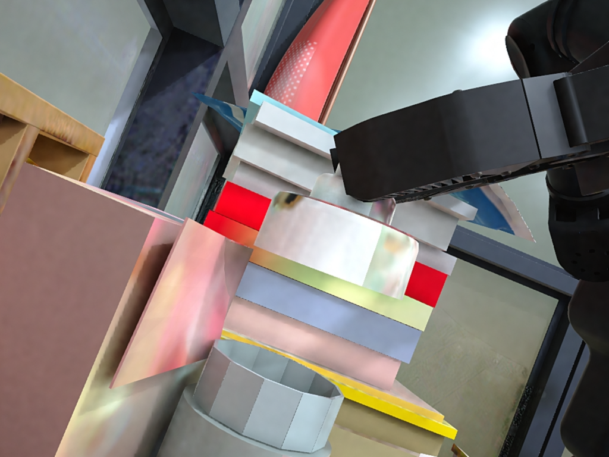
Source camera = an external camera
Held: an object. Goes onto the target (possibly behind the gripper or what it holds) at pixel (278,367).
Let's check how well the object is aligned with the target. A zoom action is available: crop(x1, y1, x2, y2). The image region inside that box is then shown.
crop(140, 110, 460, 430)
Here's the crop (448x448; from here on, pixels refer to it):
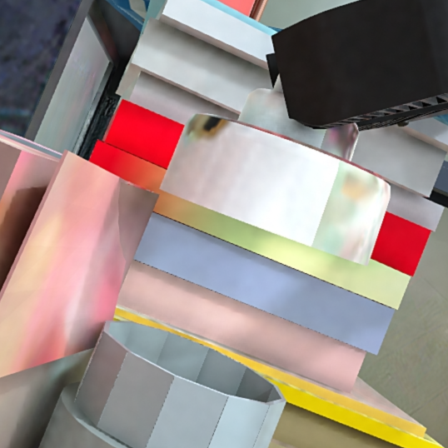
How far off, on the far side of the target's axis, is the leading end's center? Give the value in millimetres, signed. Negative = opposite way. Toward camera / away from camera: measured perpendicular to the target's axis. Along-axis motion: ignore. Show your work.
Leading end at [262, 226], target at [194, 359]
Gap along the axis ≈ 41.4 mm
Pushed straight on, it lands at [206, 365]
Its miss has a component of 0.3 px to the near side
Scale that way ≈ 0.72 px/mm
Offset = 0.3 / 0.72 = 0.4 mm
Final answer: -0.4
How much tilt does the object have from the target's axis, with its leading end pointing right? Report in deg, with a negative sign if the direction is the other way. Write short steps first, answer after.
Leading end at [262, 226]
30 mm back along its center line: [299, 126]
If it were straight, that would be at [302, 127]
The difference has a component of 3.5 px left
At about 3.57 px/mm, that's 3.5 / 3.57 = 1.0 mm
Its back end leans asin(1.0 / 30) = 2° that way, so its leading end points right
Final answer: 2
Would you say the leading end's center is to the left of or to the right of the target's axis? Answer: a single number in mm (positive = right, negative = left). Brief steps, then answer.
Leading end at [262, 226], target at [194, 359]
Gap along the axis ≈ 41.4 mm
Pushed straight on, it lands at [206, 365]
Its miss has a component of 12.9 px right
Scale that way ≈ 3.61 px/mm
Offset = 12.9 / 3.61 = 3.6 mm
Final answer: 3.6
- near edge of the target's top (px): [185, 380]
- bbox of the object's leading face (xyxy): [159, 188, 366, 265]
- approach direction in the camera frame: [-0.38, 0.92, -0.04]
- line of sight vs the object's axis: 89°
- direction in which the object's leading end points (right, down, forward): [-0.35, 0.94, -0.04]
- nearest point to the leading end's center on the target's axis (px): [250, 221]
